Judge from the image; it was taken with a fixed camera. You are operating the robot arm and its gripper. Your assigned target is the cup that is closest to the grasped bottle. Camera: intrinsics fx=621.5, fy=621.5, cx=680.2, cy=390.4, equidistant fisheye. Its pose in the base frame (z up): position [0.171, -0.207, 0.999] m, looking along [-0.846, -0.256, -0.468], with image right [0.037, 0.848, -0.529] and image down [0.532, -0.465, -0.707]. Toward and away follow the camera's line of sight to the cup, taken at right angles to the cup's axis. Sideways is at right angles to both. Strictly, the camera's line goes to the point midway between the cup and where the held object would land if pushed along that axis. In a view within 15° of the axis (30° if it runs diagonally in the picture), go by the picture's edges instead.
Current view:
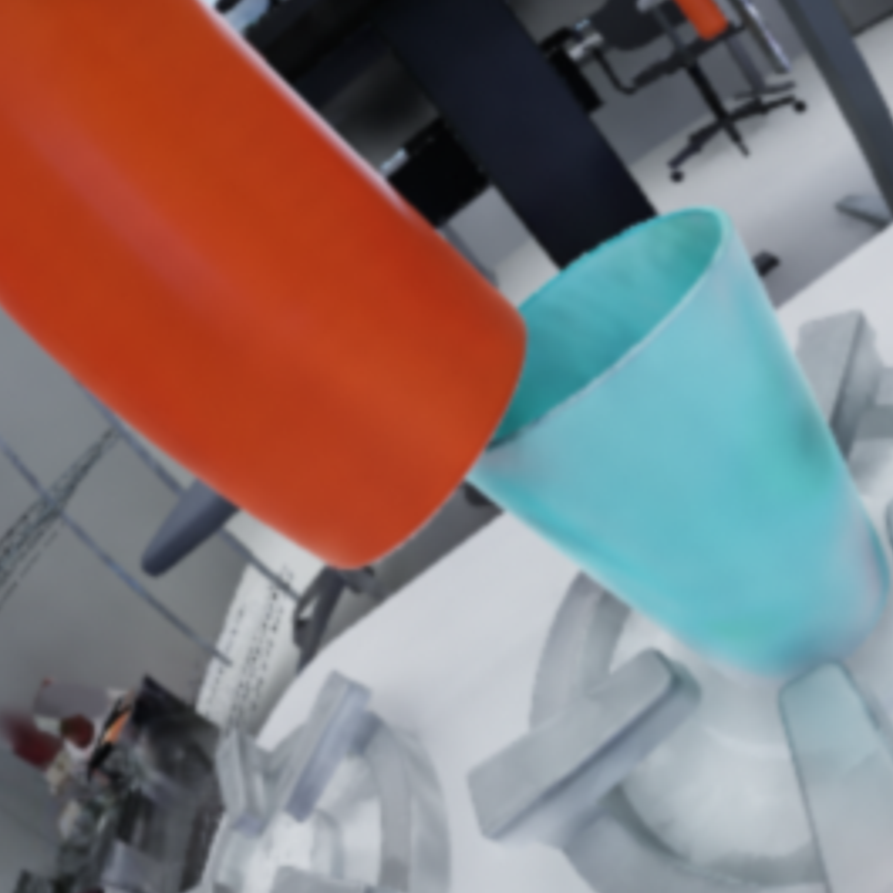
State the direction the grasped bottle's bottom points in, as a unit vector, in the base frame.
[-0.15, 0.04, -0.99]
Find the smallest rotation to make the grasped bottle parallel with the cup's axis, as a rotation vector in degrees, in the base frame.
[-2, -8, 0]
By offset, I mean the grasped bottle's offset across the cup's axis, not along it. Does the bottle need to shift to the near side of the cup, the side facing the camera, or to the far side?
far
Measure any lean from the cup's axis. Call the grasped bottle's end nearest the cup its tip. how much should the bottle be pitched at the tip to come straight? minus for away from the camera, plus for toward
+6.2°
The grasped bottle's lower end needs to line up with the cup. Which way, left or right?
Right
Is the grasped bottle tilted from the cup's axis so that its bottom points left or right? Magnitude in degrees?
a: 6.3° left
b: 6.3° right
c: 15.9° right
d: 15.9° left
b
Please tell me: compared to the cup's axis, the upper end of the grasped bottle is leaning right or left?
Left
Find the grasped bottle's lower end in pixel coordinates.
(419, 434)
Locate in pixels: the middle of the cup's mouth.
(567, 316)
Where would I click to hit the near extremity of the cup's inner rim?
(636, 347)
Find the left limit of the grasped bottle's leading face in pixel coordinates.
(328, 545)
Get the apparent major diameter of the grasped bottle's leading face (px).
313 px
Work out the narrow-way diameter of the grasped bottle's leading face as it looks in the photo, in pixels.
111 px
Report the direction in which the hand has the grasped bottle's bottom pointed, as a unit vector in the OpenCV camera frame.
[0.55, 0.60, 0.58]
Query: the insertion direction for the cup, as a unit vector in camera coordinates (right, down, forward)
[0.53, 0.71, 0.47]
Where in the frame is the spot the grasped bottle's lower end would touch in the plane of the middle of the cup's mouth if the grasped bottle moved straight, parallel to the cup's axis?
(442, 457)
